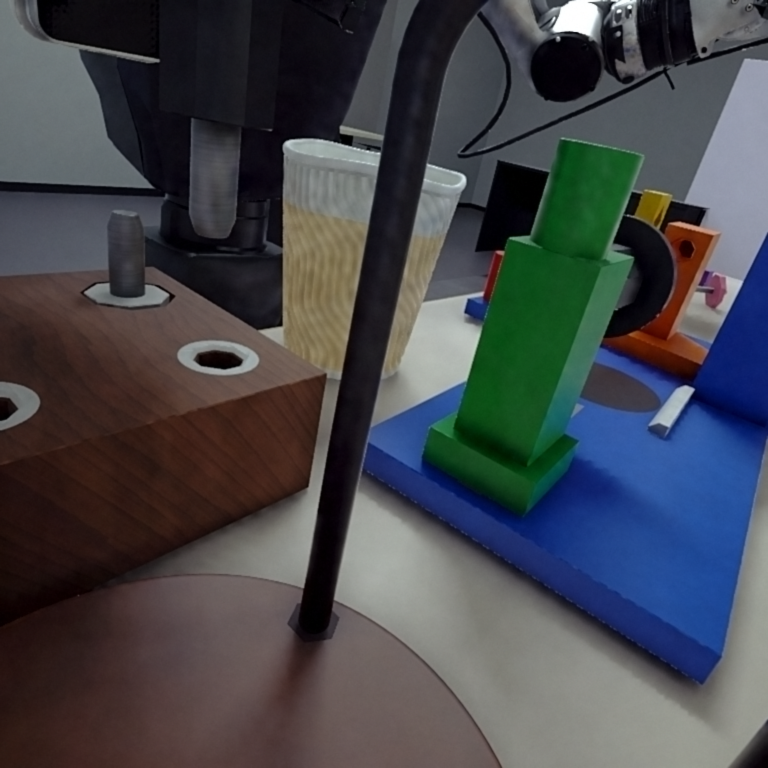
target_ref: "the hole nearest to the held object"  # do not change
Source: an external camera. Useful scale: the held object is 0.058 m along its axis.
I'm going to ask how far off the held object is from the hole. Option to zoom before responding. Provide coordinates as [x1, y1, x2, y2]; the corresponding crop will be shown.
[10, 0, 470, 460]
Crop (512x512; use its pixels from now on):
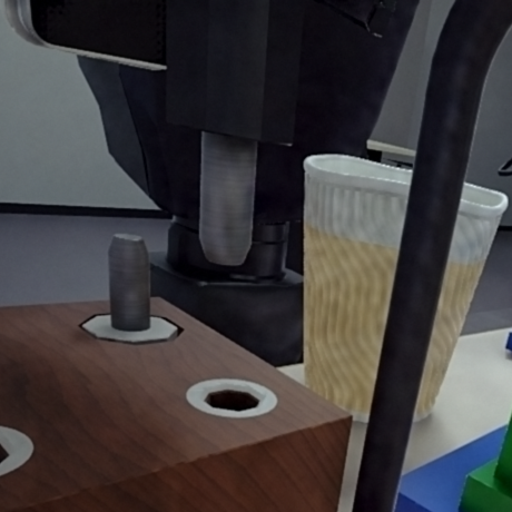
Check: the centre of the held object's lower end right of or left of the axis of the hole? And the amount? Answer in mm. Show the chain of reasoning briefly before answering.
Bottom at [224, 261], hole at [232, 397]
Gap along the axis ≈ 31.3 mm
Pushed straight in, it lands at [217, 398]
Its miss has a component of 14.9 px left
Scale that way ≈ 4.57 px/mm
Offset = 14.9 / 4.57 = 3.3 mm
=> 3.3 mm left
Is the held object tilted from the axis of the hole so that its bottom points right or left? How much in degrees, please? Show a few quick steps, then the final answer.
Bottom at [224, 261]
30 mm back along its center line: [231, 97]
If it were straight, that would be at [233, 97]
The difference has a component of 1.3 px left
At about 5.8 px/mm, that's 1.3 / 5.8 = 0.2 mm
Its tail end leans asin(0.2 / 30) = 0° that way
=> 0°
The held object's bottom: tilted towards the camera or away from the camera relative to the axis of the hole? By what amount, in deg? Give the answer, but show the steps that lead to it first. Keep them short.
If it were straight, the held object would be seen about 76° from end-on
It's seen about 77° from end-on
Its tail end leans 77 - 76 = 1° away from the camera, so its bottom points towards the camera
=> 1° towards
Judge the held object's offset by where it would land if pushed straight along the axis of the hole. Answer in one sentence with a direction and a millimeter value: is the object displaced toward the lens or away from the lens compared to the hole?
It is displaced 1.2 mm toward the lens.
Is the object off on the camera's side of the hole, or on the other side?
the camera's side
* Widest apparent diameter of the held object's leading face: 42 px
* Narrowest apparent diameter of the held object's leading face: 9 px
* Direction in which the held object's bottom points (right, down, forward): [-0.18, 0.88, 0.43]
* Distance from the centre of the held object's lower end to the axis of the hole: 3.5 mm
